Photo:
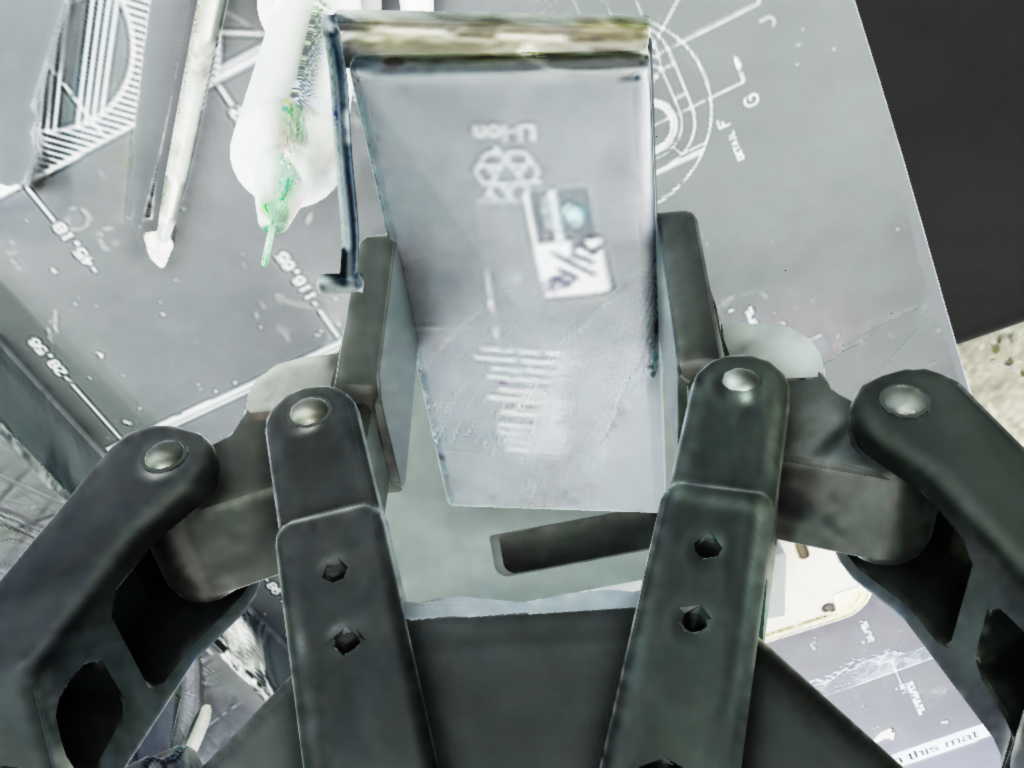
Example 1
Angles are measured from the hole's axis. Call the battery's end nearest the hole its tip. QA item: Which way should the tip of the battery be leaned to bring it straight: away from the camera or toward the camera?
The tip should be leaned 8° toward the camera.
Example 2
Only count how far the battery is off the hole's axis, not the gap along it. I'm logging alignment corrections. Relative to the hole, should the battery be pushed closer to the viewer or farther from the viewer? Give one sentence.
It should be pushed farther from the viewer.
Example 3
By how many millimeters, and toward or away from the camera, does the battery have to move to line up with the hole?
10.7 mm away from the camera.
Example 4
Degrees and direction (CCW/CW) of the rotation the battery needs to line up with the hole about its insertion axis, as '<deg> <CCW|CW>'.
16 CCW
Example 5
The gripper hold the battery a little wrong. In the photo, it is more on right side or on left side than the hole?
Left side
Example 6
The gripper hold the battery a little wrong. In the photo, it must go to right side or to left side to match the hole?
Right side
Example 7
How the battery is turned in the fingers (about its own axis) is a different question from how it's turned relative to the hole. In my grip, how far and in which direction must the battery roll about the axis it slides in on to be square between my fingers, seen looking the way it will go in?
6° counterclockwise
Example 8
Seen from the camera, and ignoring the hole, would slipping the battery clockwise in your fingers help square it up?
No
